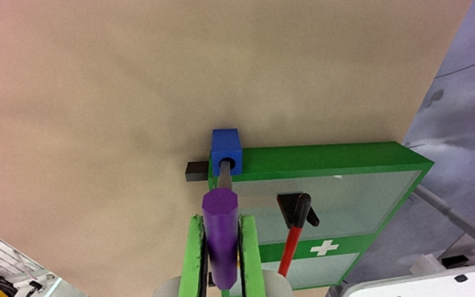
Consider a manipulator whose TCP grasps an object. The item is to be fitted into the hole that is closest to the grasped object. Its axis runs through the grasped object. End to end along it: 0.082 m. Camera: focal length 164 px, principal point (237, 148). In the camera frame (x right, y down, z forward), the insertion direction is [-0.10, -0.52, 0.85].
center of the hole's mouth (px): (227, 164)
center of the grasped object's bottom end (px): (225, 163)
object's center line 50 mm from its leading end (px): (224, 208)
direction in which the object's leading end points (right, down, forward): [-0.05, -0.51, 0.86]
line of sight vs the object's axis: 36 deg
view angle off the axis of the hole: 37 deg
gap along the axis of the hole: 2.4 mm
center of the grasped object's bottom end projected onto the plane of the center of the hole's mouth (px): (225, 161)
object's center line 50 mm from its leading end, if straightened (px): (228, 208)

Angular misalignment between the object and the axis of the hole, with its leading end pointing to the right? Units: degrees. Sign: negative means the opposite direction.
3

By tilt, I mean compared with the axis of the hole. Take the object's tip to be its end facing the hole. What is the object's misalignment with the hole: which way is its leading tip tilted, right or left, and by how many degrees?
Right, 3 degrees

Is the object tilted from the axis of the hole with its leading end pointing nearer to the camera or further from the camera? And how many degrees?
further, 1 deg

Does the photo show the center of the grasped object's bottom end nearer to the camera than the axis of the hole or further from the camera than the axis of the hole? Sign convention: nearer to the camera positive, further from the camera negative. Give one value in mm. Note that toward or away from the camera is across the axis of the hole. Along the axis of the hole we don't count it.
3.0
